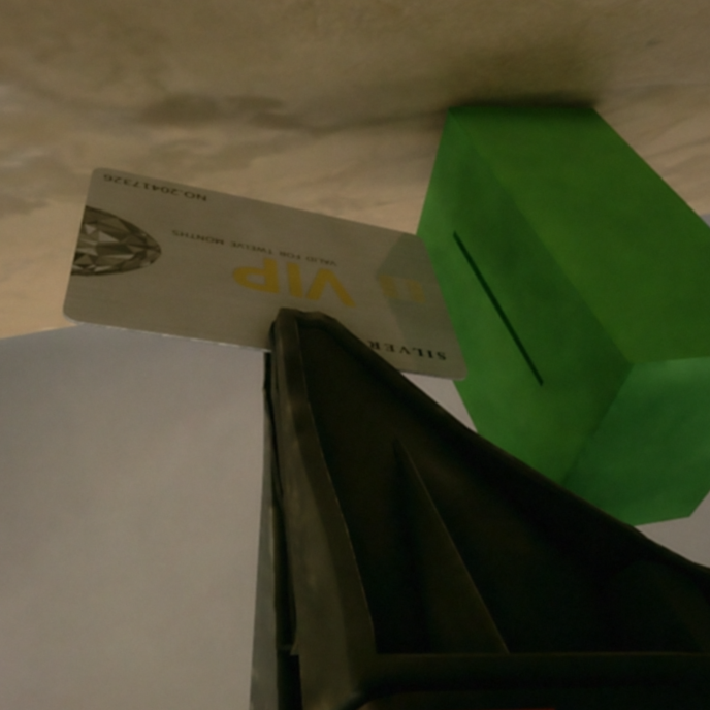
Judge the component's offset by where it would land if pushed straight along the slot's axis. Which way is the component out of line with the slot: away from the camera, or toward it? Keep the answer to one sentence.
It is out of line away from the camera.
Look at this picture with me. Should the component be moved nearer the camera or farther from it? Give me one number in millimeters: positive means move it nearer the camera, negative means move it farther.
+5.5 mm
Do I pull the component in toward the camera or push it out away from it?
Pull it in toward the camera, 5.5 mm.
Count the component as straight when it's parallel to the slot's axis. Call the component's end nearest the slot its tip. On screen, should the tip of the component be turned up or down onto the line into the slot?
up
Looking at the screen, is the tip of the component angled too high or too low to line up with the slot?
Too low
